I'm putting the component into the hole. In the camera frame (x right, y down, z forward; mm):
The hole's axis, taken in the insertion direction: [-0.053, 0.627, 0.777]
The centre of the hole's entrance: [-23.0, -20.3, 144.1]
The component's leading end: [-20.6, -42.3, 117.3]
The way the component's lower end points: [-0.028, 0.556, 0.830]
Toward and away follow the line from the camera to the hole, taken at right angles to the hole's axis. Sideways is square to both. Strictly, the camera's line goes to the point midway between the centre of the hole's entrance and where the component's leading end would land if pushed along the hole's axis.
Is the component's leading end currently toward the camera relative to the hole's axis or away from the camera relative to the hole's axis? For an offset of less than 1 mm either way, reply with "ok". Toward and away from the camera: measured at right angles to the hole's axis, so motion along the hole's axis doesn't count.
ok
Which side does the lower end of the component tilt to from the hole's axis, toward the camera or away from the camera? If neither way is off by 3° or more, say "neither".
away
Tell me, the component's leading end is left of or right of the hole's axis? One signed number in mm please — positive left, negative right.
-0.6
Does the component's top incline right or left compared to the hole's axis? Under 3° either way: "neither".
neither
